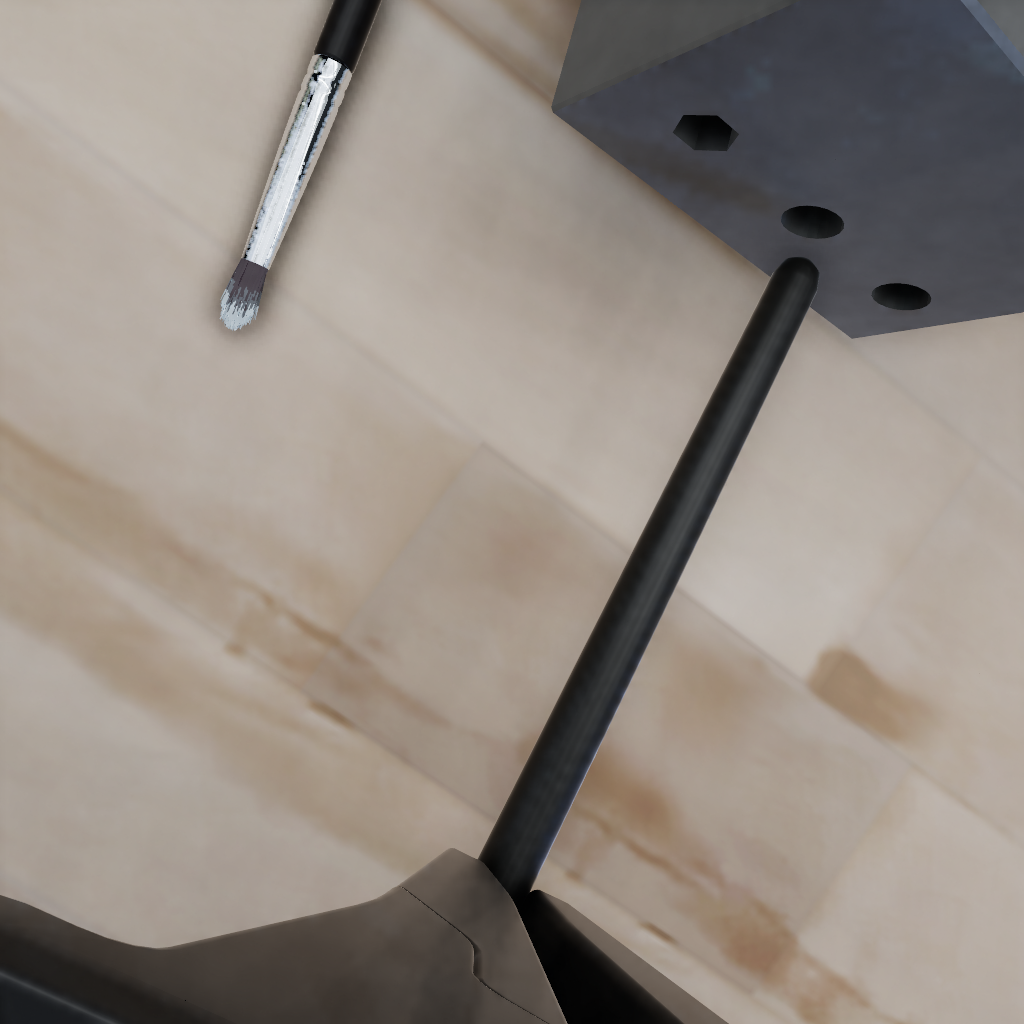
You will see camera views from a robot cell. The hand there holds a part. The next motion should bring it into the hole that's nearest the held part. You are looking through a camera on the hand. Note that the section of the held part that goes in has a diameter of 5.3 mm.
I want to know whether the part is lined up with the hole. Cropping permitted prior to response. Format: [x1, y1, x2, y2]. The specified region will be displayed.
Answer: [530, 80, 950, 500]
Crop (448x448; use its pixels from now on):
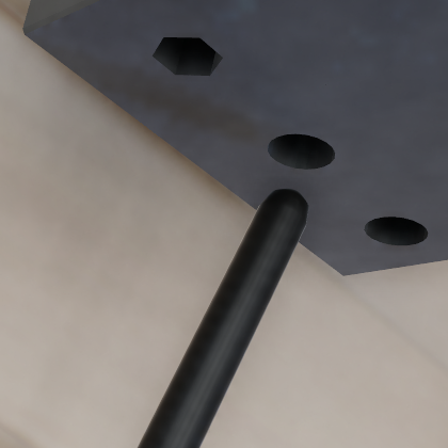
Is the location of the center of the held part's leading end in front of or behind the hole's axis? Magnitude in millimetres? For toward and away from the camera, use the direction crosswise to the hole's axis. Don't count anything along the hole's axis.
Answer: 0 mm
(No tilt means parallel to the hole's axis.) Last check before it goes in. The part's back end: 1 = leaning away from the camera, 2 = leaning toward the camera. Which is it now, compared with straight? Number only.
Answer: 1
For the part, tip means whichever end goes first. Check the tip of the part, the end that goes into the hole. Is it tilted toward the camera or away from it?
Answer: Toward the camera
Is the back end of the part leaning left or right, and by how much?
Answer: Left, 13°
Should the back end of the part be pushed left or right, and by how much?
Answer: Right, 13°
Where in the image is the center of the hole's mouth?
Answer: x=300, y=152
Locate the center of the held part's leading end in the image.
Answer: x=293, y=193
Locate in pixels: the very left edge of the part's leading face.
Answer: x=272, y=185
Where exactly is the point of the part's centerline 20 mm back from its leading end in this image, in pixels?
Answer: x=206, y=372
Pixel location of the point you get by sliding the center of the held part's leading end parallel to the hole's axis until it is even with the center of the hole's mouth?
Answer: x=302, y=151
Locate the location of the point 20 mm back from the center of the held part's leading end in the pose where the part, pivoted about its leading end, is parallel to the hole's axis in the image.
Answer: x=252, y=382
